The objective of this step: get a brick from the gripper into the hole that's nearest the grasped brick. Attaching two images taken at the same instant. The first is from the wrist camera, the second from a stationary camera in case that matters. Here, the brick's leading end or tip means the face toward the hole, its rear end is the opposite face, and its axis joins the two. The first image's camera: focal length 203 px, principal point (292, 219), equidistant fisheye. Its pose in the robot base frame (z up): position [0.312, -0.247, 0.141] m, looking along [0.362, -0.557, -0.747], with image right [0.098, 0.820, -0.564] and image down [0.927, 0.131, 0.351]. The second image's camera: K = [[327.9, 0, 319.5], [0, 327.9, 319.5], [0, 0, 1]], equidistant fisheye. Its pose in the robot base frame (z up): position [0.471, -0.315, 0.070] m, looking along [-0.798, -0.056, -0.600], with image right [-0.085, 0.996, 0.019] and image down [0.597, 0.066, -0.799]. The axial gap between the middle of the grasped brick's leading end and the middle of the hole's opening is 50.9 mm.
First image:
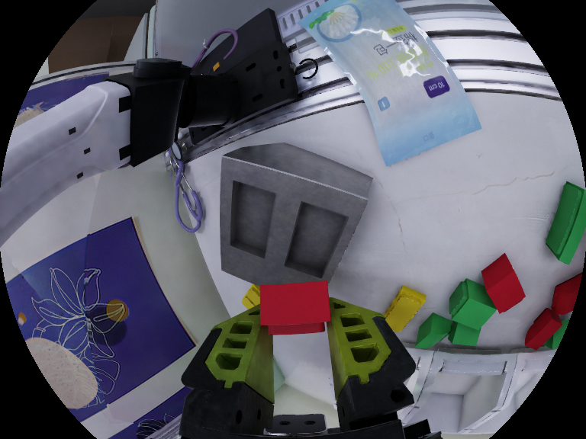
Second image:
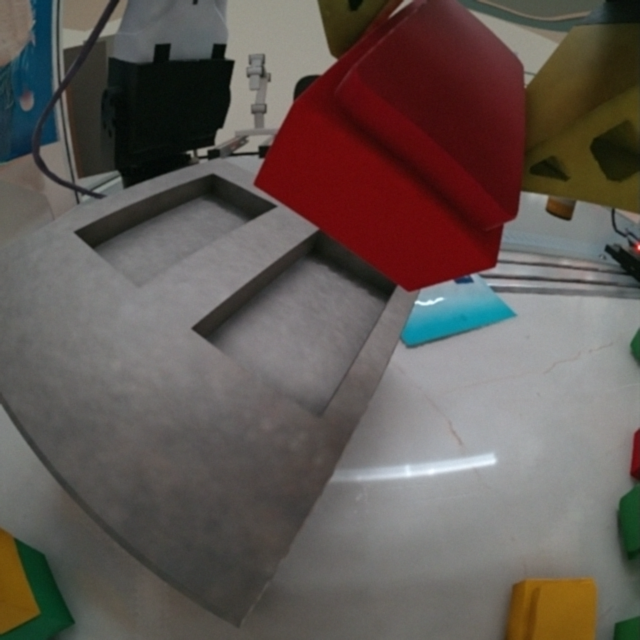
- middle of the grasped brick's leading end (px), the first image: (297, 293)
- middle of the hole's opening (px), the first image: (312, 244)
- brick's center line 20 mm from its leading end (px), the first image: (299, 325)
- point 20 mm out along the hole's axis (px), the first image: (307, 261)
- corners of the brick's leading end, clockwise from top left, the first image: (259, 285), (327, 280), (320, 297), (279, 300)
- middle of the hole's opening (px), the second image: (319, 296)
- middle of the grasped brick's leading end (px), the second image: (396, 130)
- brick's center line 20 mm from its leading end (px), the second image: (459, 75)
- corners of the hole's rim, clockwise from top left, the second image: (190, 328), (319, 228), (402, 277), (320, 418)
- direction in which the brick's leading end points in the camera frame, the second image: [-0.39, 0.11, 0.91]
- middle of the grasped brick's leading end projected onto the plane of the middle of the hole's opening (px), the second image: (320, 296)
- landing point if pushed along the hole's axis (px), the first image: (313, 244)
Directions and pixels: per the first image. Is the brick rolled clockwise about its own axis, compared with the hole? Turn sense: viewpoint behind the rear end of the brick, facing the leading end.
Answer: no
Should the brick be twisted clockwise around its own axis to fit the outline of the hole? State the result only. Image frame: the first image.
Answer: yes
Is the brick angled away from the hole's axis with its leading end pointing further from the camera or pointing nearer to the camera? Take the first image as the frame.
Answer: nearer
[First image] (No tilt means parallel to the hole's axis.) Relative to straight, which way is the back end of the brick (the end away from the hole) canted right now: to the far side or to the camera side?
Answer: Far side
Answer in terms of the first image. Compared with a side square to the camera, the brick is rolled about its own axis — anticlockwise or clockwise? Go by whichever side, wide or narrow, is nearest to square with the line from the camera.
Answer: anticlockwise
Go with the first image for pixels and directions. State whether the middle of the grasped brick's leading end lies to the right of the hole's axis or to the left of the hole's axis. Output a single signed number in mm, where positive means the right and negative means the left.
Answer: 0
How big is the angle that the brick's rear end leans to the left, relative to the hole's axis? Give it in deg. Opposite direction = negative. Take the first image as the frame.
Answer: -22
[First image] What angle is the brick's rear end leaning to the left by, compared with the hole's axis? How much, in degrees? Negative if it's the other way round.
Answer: -22
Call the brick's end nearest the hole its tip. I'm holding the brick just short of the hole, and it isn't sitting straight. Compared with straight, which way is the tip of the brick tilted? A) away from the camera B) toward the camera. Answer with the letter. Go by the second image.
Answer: A
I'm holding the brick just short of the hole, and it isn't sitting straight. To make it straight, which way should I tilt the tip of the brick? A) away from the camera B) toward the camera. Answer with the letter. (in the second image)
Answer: B
